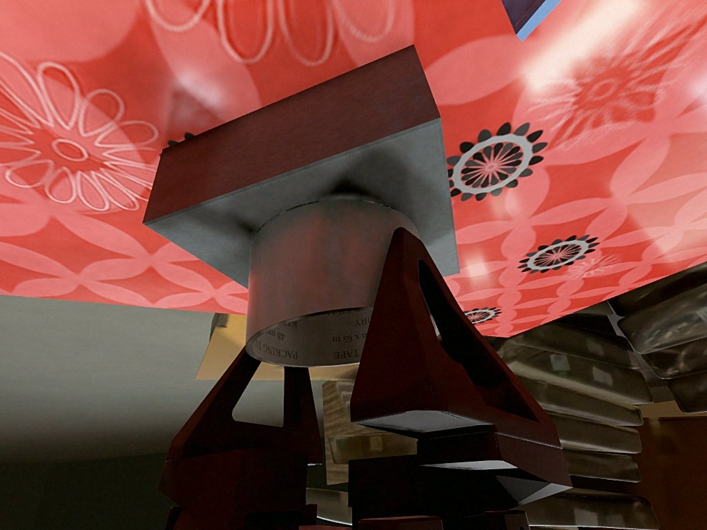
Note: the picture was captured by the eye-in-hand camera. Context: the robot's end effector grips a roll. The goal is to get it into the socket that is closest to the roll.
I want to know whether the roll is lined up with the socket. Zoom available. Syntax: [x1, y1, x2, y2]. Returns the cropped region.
[190, 120, 500, 430]
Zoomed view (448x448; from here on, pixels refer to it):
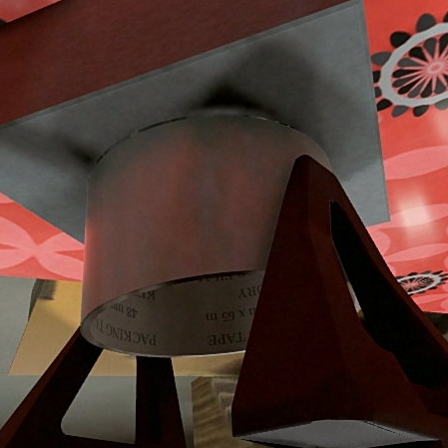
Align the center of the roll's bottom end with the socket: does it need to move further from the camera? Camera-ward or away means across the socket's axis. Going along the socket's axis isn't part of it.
yes
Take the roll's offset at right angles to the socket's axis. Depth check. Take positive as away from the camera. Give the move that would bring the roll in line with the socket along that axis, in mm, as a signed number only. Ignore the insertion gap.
+4
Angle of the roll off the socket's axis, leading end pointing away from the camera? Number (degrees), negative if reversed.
0
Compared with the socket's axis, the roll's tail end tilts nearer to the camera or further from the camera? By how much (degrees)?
0°
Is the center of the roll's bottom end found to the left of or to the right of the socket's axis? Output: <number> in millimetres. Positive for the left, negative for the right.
0
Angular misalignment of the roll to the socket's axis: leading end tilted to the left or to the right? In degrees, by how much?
1° left
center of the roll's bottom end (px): (212, 195)
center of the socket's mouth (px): (211, 194)
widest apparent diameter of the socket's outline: 242 px
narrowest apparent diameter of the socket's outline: 130 px
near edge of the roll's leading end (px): (205, 116)
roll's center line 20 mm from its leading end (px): (217, 248)
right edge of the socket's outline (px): (328, 183)
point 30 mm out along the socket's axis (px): (218, 272)
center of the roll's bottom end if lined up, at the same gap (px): (211, 201)
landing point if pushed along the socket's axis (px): (211, 188)
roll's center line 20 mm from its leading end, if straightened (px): (217, 248)
